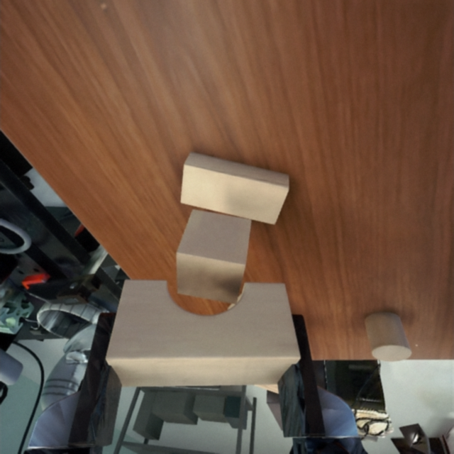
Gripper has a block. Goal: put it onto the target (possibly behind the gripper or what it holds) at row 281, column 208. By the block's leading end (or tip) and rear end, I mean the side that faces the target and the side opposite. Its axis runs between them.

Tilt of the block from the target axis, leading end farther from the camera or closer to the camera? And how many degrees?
Closer, 1.9 degrees
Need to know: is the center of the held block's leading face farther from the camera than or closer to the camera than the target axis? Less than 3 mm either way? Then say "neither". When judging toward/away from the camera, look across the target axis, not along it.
neither
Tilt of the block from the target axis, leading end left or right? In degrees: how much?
Left, 11.2 degrees
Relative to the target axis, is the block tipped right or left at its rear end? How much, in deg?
Right, 11.2 degrees
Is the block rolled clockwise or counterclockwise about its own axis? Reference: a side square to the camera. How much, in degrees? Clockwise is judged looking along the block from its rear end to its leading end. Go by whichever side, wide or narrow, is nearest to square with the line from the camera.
Clockwise, 2.4 degrees
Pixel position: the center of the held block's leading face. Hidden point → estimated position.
(205, 299)
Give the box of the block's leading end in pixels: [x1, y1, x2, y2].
[124, 278, 285, 316]
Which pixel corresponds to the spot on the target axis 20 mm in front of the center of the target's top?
(198, 322)
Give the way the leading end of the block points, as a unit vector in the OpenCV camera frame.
[-0.04, -0.72, 0.69]
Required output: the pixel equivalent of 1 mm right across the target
2.3
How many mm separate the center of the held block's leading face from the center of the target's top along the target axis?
9.6 mm
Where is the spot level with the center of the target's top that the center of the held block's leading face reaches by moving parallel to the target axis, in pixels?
(209, 281)
